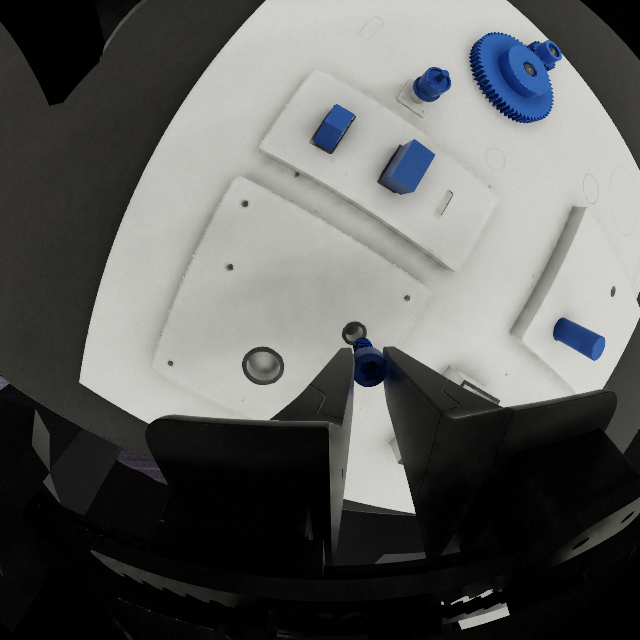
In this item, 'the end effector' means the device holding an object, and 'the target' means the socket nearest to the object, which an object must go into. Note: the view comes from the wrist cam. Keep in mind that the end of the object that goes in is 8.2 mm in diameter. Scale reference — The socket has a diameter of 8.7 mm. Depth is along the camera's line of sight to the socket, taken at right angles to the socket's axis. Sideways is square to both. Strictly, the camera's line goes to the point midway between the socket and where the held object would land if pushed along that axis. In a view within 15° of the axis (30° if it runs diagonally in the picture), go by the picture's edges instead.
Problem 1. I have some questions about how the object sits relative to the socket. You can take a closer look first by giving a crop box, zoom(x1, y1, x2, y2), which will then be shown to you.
zoom(300, 300, 400, 400)
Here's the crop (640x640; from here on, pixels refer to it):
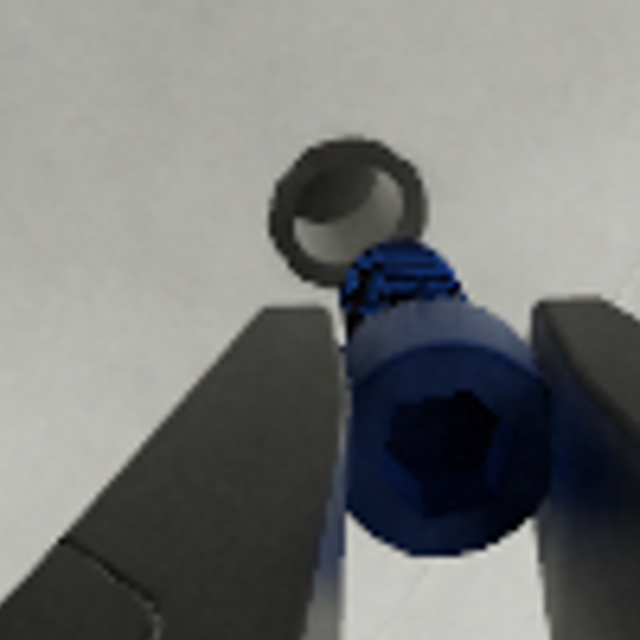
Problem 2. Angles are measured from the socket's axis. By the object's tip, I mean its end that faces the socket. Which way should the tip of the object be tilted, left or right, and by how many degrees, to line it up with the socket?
Left, 4 degrees
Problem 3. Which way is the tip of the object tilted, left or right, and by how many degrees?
Right, 4 degrees
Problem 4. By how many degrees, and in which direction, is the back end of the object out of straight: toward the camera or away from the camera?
9°, toward the camera
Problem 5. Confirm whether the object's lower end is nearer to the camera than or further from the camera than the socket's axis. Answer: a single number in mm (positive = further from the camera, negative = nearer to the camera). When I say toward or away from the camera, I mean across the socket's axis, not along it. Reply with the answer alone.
-2.5
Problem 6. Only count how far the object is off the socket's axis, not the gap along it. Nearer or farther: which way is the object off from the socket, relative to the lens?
Nearer
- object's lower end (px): (398, 294)
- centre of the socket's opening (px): (348, 216)
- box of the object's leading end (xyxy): [338, 236, 457, 350]
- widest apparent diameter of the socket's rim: 113 px
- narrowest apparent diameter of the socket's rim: 102 px
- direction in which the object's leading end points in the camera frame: [0.04, -0.22, 0.98]
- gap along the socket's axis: 21.1 mm
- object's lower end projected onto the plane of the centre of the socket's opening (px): (337, 188)
